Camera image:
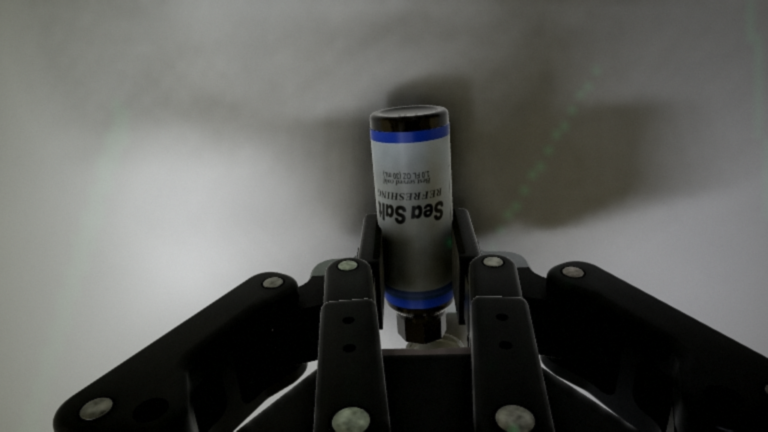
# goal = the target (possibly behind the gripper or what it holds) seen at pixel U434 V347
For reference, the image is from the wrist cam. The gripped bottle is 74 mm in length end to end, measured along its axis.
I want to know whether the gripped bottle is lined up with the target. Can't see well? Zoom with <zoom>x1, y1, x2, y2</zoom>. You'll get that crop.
<zoom>300, 172, 560, 432</zoom>
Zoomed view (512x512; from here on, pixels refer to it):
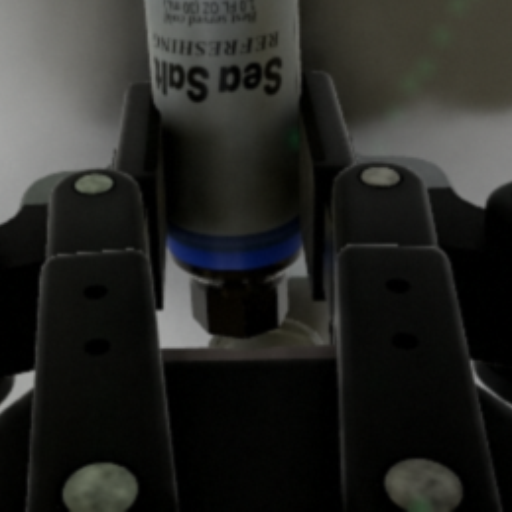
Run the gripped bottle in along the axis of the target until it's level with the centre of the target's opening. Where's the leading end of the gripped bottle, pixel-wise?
(242, 353)
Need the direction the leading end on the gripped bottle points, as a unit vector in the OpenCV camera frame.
[0.08, 0.94, 0.33]
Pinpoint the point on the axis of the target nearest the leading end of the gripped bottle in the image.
(263, 306)
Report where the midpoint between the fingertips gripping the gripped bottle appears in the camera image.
(228, 127)
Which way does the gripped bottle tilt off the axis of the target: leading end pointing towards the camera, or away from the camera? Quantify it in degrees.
0 deg
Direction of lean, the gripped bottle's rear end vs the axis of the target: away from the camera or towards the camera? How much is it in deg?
0 deg
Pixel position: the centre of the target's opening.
(265, 346)
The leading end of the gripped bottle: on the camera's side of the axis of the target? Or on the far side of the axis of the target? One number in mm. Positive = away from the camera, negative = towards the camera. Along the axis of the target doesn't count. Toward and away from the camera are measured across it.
-1.9
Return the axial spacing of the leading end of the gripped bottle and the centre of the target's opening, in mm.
8.2 mm
